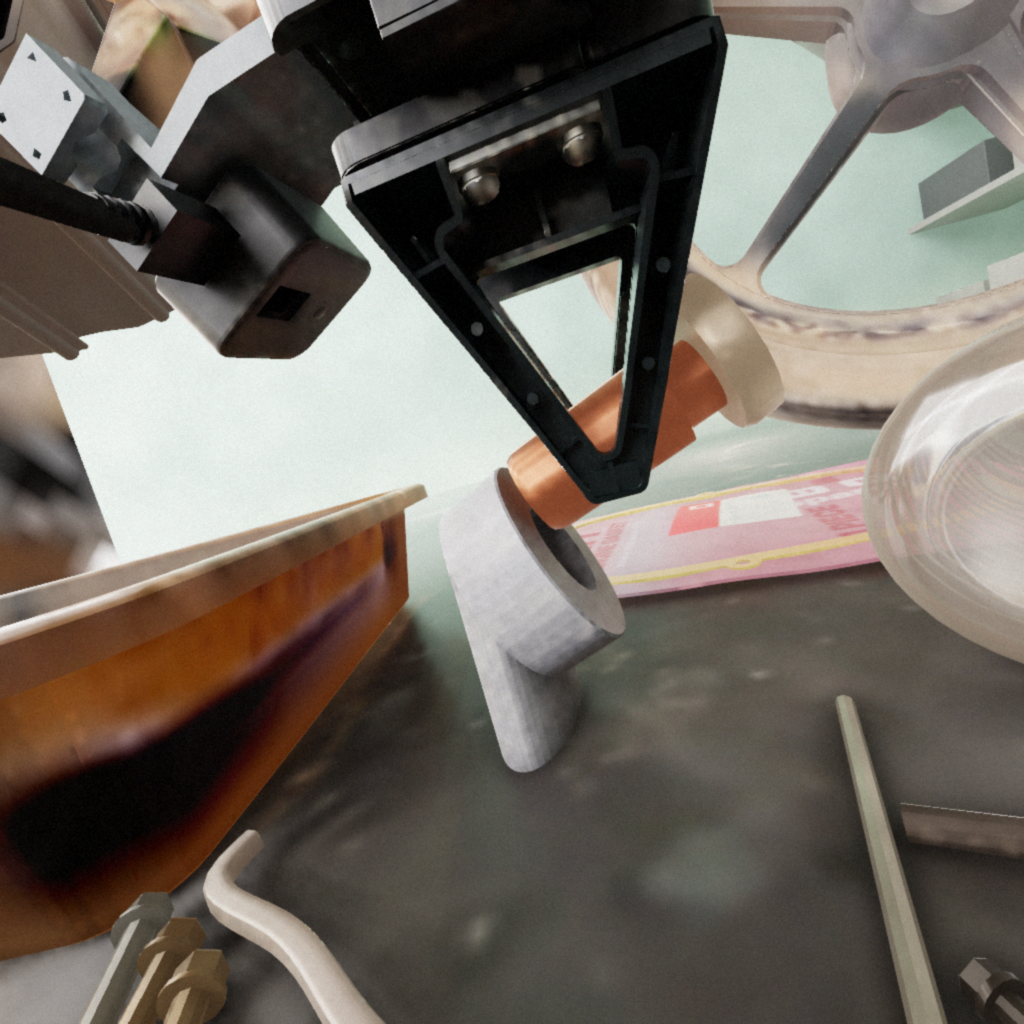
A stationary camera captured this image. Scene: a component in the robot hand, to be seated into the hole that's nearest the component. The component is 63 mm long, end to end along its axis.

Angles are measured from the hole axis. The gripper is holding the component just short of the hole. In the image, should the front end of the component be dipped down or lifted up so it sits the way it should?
down

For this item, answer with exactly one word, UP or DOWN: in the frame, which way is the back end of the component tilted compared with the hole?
DOWN

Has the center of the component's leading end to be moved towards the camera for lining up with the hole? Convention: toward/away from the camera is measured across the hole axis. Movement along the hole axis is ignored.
no

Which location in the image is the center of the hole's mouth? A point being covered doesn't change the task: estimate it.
(563,546)

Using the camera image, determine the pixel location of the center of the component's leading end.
(533,494)

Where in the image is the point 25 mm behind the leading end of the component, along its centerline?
(608,440)

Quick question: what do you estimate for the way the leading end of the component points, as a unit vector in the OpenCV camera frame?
[-0.79, 0.56, 0.26]

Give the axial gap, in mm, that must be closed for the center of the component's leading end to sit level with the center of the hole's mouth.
3.7 mm

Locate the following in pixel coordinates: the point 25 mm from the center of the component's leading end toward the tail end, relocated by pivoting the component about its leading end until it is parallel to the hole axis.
(605,436)

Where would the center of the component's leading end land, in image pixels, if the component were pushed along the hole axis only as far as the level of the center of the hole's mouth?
(523,501)

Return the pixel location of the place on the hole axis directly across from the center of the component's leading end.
(573,538)

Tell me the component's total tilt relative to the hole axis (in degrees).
2.9
